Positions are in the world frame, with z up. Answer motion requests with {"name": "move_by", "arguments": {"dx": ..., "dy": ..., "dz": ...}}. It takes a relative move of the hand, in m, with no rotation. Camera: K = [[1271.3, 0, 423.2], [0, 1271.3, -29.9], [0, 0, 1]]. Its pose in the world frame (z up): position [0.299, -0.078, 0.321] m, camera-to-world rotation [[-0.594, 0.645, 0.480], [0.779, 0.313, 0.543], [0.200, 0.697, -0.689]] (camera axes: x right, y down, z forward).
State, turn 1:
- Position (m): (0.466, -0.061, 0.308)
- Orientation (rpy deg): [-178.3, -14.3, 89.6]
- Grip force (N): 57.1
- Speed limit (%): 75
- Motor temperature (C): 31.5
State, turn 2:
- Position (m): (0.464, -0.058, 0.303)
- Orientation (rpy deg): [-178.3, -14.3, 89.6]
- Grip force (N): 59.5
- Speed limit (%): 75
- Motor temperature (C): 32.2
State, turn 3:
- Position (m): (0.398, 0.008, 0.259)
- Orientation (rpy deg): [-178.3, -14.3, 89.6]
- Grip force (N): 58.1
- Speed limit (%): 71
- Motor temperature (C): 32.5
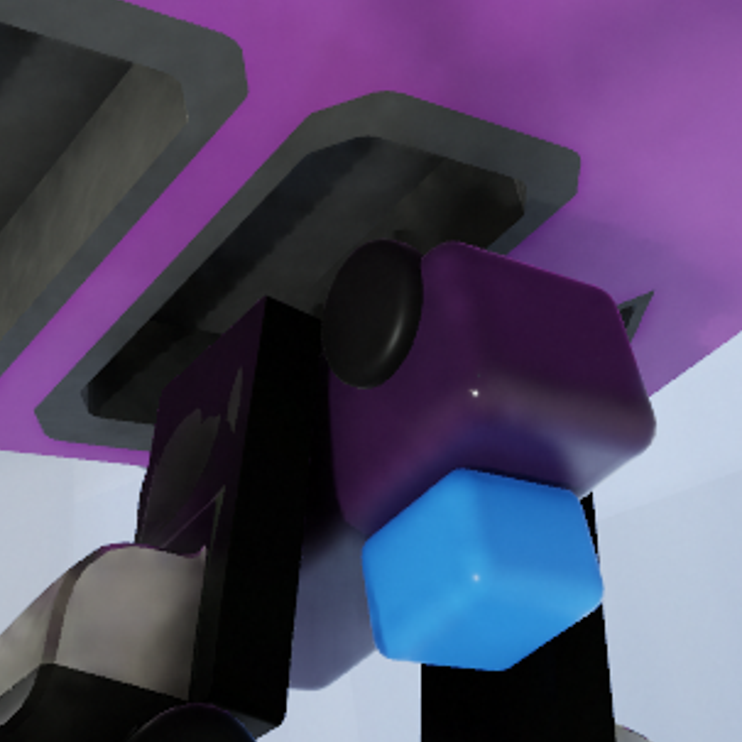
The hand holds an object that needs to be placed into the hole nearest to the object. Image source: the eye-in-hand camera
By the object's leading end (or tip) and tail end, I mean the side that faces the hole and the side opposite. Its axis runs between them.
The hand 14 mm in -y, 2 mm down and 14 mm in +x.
{"name": "move_by", "arguments": {"dx": 0.014, "dy": -0.014, "dz": -0.002}}
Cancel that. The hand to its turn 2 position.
{"name": "move_by", "arguments": {"dx": 0.066, "dy": -0.066, "dz": 0.044}}
